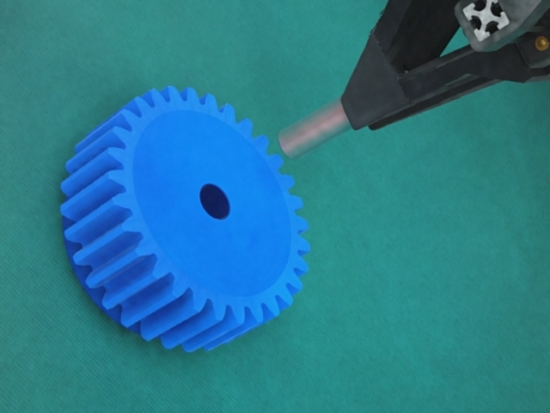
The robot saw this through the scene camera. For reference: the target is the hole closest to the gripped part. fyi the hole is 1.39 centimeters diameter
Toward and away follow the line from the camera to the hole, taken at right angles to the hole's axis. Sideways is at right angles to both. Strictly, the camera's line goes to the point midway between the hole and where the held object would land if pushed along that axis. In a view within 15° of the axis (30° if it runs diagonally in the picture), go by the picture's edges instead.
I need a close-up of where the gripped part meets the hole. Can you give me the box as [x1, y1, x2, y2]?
[190, 80, 400, 290]
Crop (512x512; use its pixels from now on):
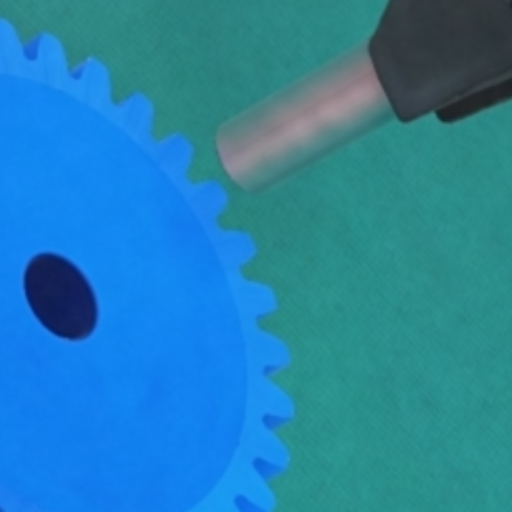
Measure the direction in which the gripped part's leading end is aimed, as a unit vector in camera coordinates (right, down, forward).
[-0.75, 0.42, 0.51]
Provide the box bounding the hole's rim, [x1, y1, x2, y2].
[26, 254, 96, 337]
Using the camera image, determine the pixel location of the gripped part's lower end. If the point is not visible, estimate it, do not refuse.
(240, 160)
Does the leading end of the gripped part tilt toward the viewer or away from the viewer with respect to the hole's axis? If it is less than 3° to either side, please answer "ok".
toward
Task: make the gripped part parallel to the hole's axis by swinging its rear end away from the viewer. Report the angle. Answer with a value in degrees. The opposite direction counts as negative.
-9
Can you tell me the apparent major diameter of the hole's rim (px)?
90 px
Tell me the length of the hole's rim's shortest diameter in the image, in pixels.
60 px
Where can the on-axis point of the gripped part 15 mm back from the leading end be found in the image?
(318, 114)
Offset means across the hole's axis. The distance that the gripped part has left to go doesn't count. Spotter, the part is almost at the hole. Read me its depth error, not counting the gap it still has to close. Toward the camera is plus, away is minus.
-2.3 mm
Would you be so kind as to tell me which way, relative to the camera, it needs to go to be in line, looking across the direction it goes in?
Toward the camera
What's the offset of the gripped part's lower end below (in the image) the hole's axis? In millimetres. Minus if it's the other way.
-2.7
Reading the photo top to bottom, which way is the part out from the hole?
Toward the top
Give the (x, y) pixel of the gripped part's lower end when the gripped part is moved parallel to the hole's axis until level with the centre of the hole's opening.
(60, 276)
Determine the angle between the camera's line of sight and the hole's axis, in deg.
48°
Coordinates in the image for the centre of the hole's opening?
(61, 296)
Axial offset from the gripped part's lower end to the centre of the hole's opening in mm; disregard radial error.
41.9 mm
